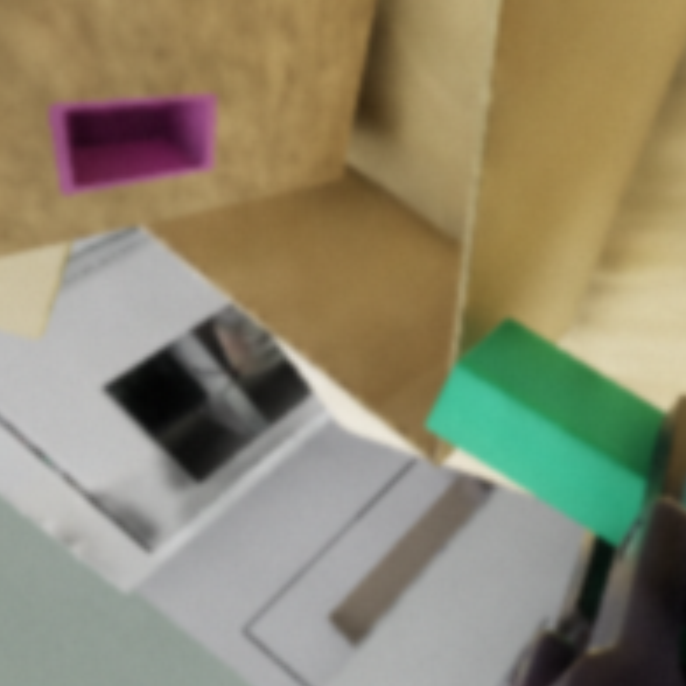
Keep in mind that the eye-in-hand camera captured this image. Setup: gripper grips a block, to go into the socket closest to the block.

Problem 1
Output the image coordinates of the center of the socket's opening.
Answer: [143, 141]
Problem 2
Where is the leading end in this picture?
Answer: [468, 366]
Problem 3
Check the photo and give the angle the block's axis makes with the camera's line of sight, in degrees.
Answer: 82
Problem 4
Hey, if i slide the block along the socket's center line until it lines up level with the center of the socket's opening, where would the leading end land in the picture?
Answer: [156, 127]
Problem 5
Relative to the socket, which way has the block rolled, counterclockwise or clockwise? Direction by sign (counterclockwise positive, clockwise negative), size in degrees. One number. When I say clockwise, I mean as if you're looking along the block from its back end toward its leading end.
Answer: -11
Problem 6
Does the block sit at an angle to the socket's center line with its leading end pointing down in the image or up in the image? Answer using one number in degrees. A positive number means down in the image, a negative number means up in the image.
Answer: 6
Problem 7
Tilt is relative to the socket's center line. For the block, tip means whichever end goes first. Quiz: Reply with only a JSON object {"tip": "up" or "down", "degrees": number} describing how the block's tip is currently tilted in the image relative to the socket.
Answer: {"tip": "down", "degrees": 6}
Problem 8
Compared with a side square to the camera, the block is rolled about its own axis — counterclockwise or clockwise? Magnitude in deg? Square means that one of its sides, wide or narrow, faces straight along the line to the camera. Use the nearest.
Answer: 29° counterclockwise
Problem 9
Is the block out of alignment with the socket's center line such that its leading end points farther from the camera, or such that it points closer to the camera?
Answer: closer
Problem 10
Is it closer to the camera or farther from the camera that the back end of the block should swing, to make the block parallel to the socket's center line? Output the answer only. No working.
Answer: closer
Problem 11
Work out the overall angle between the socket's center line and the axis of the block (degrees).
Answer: 9
